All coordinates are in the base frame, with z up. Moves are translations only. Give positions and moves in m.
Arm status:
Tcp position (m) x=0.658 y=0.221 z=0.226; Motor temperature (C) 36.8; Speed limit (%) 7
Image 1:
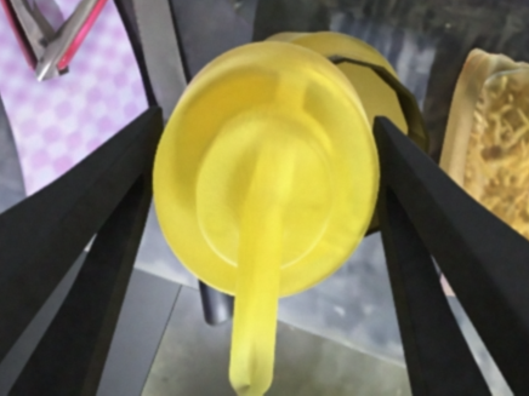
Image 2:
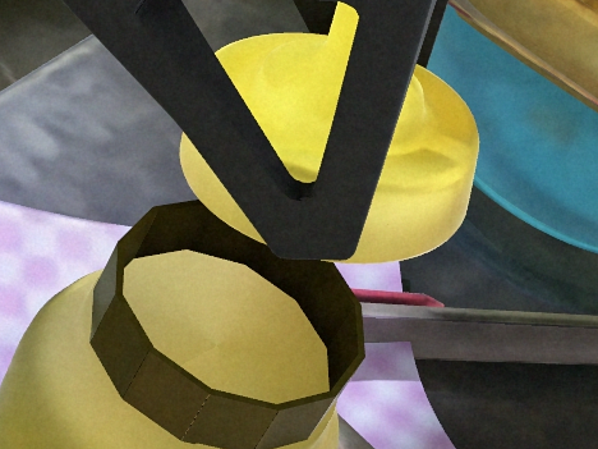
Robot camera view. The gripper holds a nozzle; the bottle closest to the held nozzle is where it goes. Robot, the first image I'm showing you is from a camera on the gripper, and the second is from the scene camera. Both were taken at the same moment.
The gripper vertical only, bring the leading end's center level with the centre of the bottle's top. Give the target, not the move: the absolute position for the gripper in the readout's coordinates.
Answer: x=0.658 y=0.221 z=0.213
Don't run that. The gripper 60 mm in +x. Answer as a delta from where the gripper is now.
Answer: x=0.060 y=0.000 z=0.000
